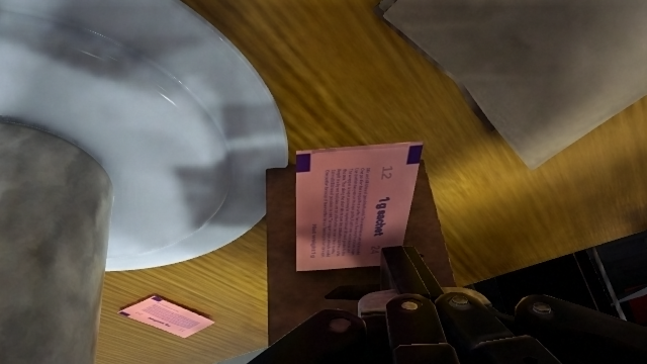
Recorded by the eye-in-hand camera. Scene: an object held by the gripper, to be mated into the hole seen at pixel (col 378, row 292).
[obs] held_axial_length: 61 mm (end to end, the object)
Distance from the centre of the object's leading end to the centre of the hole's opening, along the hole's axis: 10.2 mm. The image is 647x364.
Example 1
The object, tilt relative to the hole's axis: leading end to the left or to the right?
Right
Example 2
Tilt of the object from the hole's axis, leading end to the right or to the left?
Right
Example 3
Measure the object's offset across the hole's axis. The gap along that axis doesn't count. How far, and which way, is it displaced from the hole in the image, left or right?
12.2 mm left
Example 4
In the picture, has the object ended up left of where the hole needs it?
Yes
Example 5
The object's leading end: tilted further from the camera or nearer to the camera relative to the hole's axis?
Nearer
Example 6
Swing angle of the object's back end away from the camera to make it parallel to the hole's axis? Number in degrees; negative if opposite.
-2
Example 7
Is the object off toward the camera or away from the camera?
away from the camera
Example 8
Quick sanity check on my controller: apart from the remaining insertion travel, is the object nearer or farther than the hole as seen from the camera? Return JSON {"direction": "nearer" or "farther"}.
{"direction": "farther"}
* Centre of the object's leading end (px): (348, 267)
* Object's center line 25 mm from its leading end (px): (352, 226)
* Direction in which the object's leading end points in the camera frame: [-0.02, 0.63, 0.77]
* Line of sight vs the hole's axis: 26 deg
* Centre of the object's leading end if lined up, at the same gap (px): (382, 279)
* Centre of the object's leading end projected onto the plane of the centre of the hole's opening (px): (345, 281)
